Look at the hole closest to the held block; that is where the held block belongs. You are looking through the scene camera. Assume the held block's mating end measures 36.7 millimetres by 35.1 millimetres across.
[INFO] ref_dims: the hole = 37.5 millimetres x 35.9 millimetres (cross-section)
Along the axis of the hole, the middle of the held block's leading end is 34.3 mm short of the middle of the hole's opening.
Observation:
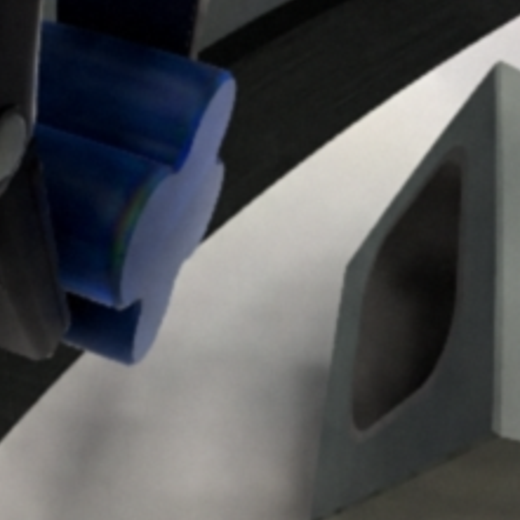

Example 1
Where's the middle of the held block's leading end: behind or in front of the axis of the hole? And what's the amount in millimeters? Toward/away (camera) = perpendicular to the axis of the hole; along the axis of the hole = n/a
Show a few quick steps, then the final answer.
Leading end at (180, 223), hole at (401, 296)
Gap along the axis ≈ 34.3 mm
Pushed straight in, it lands at (407, 290)
Its miss has a component of 3.9 px toward the viewer
Scale that way ≈ 2.09 px/mm
Offset = 3.9 / 2.09 = 1.9 mm
Answer: in front, 1.9 mm
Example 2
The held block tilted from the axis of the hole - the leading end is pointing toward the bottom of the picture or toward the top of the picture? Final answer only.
down
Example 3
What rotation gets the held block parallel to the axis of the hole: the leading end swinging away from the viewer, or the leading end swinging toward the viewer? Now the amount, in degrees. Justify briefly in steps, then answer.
Leading end at (180, 223)
20 mm back along its center line: (57, 183)
If it were straight, that would be at (48, 188)
The difference has a component of 6.1 px away from the viewer
At about 1.86 px/mm, that's 6.1 / 1.86 = 3.3 mm
Its tail end leans asin(3.3 / 20) = 9° that way, so its leading end points toward the viewer
Answer: away, 9°
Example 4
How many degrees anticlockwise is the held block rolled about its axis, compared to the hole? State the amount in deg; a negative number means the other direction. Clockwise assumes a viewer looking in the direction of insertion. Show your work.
Across its leading end, its midline runs from (125, 336) to (230, 135)
Matched to the hole, that would run from (124, 335) to (230, 136)
So it's rolled about 1° clockwise
Answer: -1
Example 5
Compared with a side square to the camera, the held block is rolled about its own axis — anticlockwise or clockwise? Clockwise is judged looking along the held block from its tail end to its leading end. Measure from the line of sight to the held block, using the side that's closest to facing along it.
anticlockwise
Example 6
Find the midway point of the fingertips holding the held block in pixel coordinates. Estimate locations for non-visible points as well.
(58, 205)
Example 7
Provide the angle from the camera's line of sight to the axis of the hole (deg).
72°
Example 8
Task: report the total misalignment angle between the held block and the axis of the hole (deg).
10°
